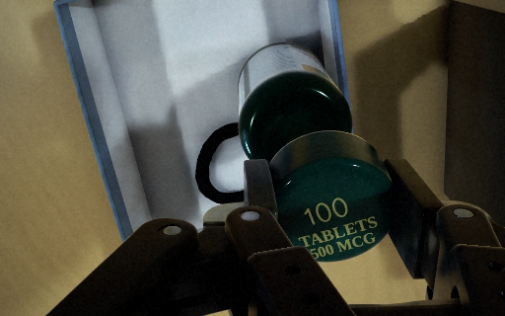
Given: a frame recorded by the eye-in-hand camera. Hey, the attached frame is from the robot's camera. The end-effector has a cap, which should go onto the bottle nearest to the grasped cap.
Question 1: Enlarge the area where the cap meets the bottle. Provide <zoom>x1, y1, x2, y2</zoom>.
<zoom>170, 20, 430, 280</zoom>
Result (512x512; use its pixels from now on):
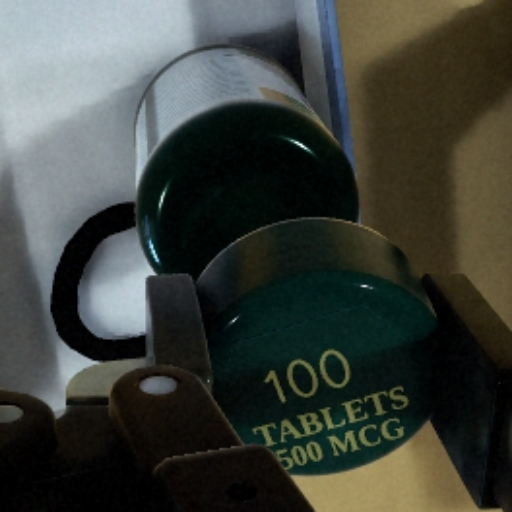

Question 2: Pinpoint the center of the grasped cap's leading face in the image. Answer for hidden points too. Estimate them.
x=303, y=318

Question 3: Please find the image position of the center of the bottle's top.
x=261, y=256

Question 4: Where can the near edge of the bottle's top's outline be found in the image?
x=236, y=186

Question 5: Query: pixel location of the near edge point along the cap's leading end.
x=270, y=222

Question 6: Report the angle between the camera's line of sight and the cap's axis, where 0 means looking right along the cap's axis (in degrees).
37 deg

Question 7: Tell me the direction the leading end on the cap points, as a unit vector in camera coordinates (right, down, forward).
[-0.03, -0.55, 0.84]

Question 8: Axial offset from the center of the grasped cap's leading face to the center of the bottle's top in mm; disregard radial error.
39 mm

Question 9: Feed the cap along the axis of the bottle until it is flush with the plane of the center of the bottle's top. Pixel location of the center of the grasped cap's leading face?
x=274, y=237

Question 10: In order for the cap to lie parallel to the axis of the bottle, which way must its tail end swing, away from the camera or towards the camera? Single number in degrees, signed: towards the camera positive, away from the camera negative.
11

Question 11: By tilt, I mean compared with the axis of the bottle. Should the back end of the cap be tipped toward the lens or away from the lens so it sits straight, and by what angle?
Toward the lens, 11°

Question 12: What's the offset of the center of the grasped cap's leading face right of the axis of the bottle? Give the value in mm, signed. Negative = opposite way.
4

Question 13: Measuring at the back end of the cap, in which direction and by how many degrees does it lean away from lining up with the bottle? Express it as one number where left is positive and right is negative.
+4°

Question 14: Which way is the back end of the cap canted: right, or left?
It's canted left.

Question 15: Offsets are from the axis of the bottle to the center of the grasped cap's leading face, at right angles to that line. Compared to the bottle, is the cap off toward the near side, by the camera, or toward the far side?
Toward the near side, 3 mm.

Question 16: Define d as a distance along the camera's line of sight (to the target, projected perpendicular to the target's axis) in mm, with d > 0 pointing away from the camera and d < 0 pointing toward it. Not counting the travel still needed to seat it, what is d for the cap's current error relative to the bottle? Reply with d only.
-3
